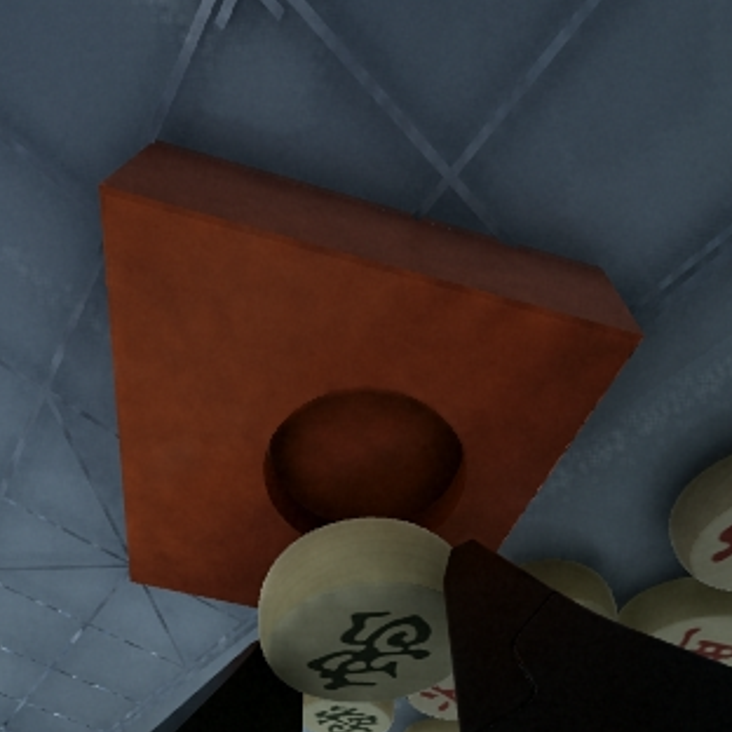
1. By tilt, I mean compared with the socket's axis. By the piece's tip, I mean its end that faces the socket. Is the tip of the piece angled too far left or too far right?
Too far left

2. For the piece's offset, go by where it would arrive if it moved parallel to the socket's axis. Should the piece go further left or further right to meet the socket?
left

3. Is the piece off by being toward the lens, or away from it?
Away from the lens, 9.5 mm.

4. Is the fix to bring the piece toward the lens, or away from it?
Toward the lens, 9.5 mm.

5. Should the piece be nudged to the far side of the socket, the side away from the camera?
No
